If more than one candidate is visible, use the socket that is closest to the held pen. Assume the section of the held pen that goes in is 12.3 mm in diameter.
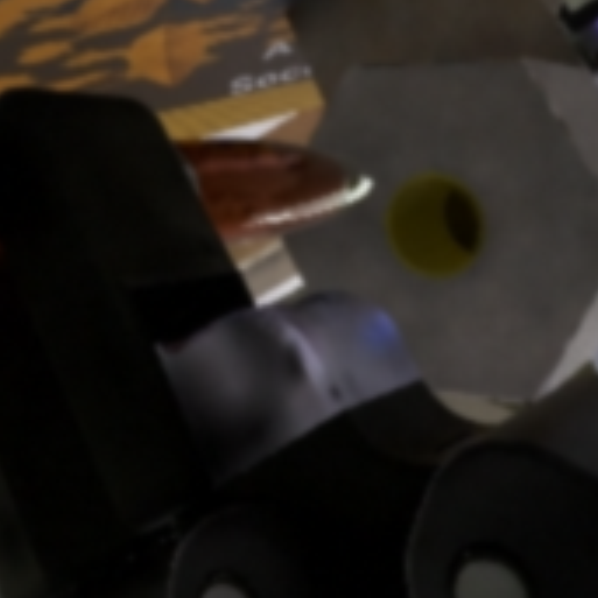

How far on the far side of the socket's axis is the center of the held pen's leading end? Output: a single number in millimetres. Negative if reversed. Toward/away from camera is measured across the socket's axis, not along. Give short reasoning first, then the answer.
Leading end at [361, 181], socket at [434, 225]
Gap along the axis ≈ 14.6 mm
Pushed straight in, it lands at [398, 177]
Its miss has a component of 25.9 px away from the camera
Scale that way ≈ 5.65 px/mm
Offset = 25.9 / 5.65 = 4.6 mm
So: 4.6
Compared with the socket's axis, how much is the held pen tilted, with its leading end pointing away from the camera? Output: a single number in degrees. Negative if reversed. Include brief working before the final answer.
If it were straight, the held pen would be seen about 25° from end-on
It's seen about 25° from end-on
Its back end leans 25 - 25 = 0°
So: 0
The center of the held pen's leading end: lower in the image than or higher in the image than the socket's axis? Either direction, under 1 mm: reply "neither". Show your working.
Leading end at [361, 181], socket at [434, 225]
Gap along the axis ≈ 14.6 mm
Pushed straight in, it lands at [398, 177]
Its miss has a component of 53.1 px up in the image
Scale that way ≈ 6.16 px/mm
Offset = 53.1 / 6.16 = 8.6 mm
So: higher
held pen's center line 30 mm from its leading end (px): [263, 188]
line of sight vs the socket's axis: 22 deg
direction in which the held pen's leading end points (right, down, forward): [0.52, 0.09, 0.85]
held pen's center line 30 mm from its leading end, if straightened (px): [265, 193]
